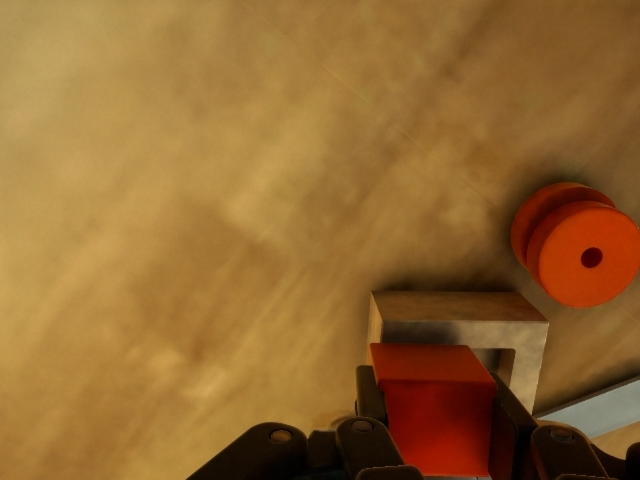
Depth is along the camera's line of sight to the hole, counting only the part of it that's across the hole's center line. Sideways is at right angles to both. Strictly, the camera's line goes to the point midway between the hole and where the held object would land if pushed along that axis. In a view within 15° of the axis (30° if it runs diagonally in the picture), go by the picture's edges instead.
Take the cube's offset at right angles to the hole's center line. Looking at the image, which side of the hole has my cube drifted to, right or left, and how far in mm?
Left, 10.7 mm
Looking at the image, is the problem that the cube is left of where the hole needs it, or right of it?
It's left of it.
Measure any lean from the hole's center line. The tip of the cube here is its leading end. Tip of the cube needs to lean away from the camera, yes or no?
No
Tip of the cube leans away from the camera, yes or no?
Yes
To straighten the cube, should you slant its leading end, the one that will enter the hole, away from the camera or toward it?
toward
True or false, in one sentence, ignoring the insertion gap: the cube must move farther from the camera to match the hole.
True, it must move farther from the camera.
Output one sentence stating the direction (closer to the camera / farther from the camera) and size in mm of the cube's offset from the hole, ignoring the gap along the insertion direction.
The cube is 12.4 mm closer to the camera.
